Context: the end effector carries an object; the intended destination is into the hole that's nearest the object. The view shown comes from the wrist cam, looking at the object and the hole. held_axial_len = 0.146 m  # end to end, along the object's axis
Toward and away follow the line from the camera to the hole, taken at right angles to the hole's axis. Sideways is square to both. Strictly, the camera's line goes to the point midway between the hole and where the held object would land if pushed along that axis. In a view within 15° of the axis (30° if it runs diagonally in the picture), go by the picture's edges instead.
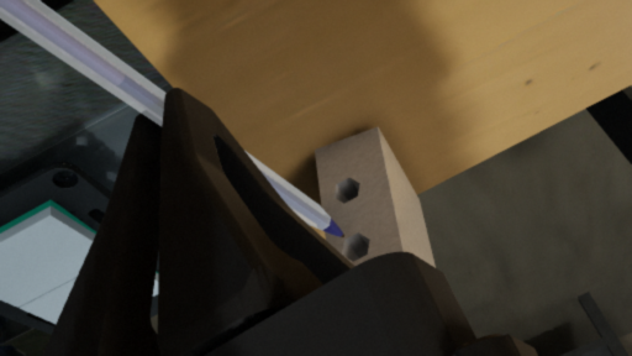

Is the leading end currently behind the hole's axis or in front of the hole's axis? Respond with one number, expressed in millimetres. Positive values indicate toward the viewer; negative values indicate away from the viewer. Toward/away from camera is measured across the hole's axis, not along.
4.0

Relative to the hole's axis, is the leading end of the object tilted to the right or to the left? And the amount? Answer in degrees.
Right, 10°

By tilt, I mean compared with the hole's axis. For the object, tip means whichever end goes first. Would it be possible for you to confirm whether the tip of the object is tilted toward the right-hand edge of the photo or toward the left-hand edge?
It is tilted toward the right-hand edge.
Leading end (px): [343, 236]
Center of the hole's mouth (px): [355, 247]
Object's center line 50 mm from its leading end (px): [254, 174]
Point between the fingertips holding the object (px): [173, 111]
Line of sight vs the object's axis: 37°
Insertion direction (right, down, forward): [0.40, 0.53, 0.75]
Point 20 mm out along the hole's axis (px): [334, 220]
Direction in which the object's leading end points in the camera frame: [0.53, 0.41, 0.74]
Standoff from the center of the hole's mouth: 15.2 mm
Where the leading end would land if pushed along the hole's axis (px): [359, 255]
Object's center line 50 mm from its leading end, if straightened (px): [277, 154]
